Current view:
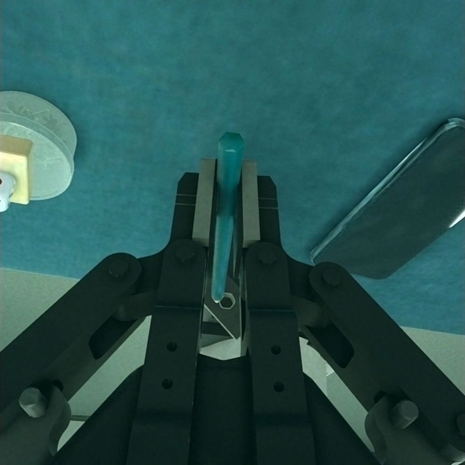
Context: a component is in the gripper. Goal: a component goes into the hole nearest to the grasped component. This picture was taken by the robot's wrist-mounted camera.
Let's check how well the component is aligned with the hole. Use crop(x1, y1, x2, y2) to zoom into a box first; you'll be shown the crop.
crop(160, 260, 260, 360)
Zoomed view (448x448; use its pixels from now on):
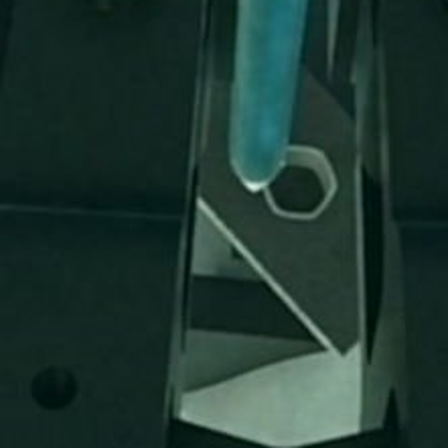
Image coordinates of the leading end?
(253, 189)
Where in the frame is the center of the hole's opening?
(298, 182)
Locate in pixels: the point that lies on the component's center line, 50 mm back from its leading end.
(265, 73)
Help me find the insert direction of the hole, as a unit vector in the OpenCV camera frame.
[-0.03, 0.22, 0.98]
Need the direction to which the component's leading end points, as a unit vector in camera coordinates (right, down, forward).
[-0.06, 0.41, 0.91]
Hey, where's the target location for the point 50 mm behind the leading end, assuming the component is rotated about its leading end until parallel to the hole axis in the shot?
(253, 159)
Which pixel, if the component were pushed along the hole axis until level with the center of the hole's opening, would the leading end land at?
(253, 191)
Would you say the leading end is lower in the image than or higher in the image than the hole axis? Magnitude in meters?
Lower, 0.0013 m
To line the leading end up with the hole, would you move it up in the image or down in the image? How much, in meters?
Up, 0.0013 m
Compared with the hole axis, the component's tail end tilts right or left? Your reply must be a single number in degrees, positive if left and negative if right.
-1.4
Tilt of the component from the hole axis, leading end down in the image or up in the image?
Down
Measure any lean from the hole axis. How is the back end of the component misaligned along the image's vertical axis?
Tilted up
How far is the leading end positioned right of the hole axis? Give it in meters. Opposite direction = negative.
-0.0062
